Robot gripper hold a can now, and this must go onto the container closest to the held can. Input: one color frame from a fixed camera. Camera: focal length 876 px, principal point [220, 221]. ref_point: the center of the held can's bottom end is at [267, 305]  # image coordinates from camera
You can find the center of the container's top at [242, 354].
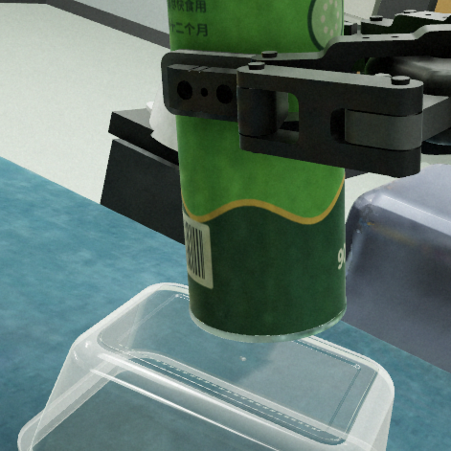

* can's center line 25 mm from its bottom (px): [265, 250]
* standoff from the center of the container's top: 17.0 mm
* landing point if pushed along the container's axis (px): [257, 341]
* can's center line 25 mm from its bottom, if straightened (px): [282, 252]
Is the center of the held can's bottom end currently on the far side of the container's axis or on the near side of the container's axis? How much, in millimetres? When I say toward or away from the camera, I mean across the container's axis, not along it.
15.1 mm to the far side
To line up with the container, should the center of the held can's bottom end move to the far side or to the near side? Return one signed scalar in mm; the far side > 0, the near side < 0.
-15.1
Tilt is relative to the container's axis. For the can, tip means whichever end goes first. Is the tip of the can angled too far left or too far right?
Too far right
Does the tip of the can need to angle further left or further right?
Further left
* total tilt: 16°
